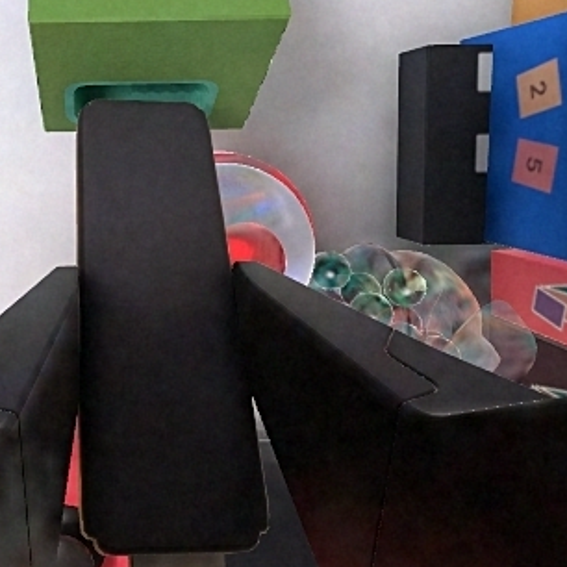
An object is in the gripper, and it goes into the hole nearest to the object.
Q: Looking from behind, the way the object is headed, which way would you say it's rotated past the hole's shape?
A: Clockwise.

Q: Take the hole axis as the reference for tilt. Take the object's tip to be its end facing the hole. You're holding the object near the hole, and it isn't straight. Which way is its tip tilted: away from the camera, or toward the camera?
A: away

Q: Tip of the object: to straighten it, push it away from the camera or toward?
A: Toward

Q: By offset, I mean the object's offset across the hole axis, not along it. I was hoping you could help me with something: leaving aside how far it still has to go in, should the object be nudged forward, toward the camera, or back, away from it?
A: back

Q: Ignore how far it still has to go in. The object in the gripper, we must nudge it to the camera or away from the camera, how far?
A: Away from the camera, 9.4 mm.

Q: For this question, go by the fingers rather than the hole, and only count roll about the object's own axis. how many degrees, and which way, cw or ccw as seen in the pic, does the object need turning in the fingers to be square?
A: 5.5° ccw

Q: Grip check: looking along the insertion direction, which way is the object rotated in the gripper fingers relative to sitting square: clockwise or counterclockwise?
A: Clockwise

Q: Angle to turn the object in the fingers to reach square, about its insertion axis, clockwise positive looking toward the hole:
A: -5.5°
